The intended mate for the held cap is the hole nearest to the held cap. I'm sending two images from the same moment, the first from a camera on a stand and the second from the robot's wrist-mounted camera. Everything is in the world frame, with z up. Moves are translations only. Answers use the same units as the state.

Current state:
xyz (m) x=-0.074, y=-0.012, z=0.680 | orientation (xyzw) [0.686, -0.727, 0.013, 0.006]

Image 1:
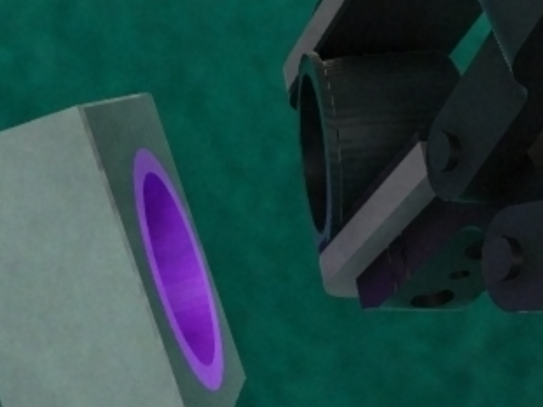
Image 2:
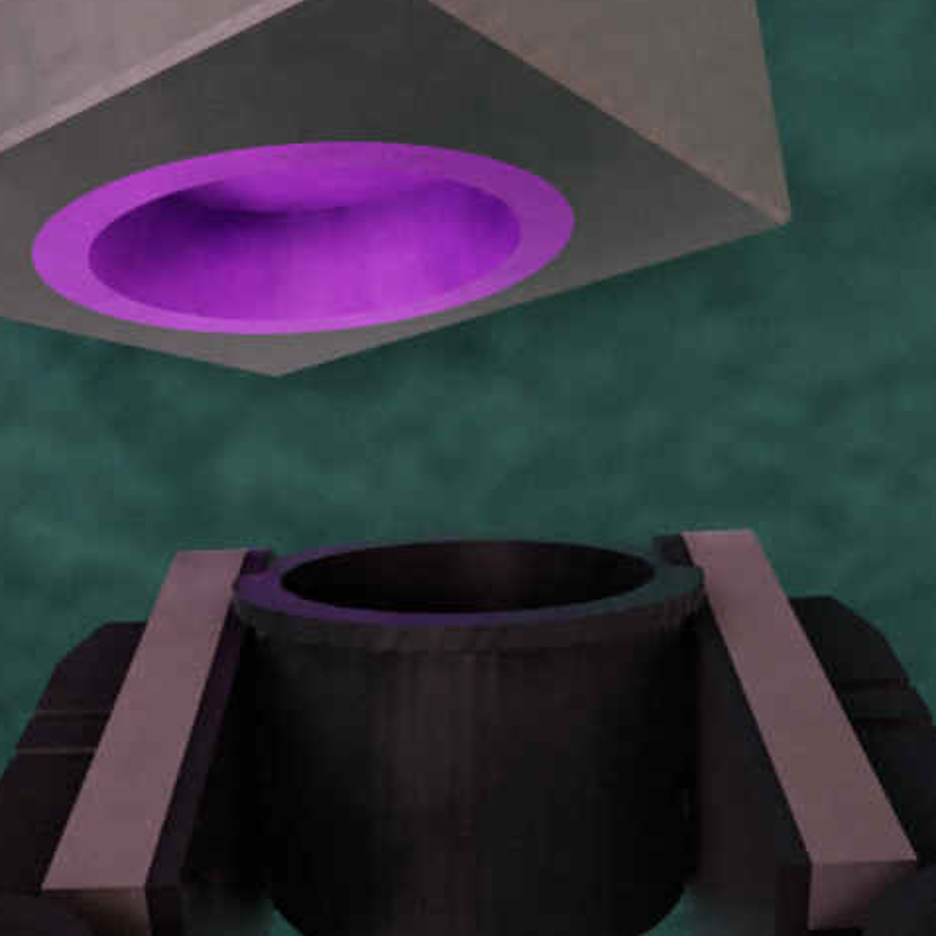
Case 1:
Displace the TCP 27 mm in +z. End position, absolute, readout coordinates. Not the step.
x=-0.074, y=-0.012, z=0.707

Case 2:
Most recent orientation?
[0.686, -0.727, 0.013, 0.006]
